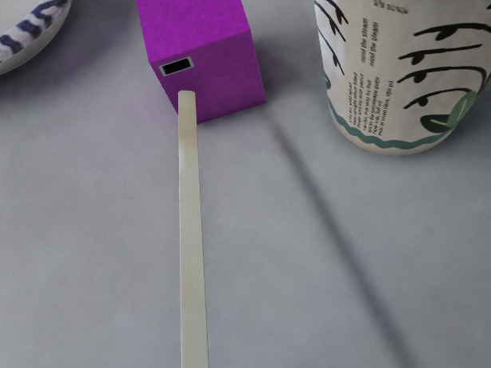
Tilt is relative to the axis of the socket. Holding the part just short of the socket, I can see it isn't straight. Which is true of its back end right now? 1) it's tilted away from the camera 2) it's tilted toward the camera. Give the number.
2

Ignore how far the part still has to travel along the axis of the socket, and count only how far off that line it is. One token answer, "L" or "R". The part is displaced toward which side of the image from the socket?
R

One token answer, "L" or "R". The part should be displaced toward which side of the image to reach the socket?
L

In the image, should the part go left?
Yes

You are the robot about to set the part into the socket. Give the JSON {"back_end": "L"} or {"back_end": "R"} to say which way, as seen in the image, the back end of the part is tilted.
{"back_end": "L"}

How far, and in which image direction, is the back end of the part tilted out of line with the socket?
7.1° to the left

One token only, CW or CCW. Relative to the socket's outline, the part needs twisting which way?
CCW

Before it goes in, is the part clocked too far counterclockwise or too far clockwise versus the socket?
clockwise

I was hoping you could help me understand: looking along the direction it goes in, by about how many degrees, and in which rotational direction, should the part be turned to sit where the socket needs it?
18.9° counterclockwise

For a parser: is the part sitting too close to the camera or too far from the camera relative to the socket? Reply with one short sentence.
It is too far from the camera.

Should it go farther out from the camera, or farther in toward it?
Farther in toward the camera, 1.2 mm.
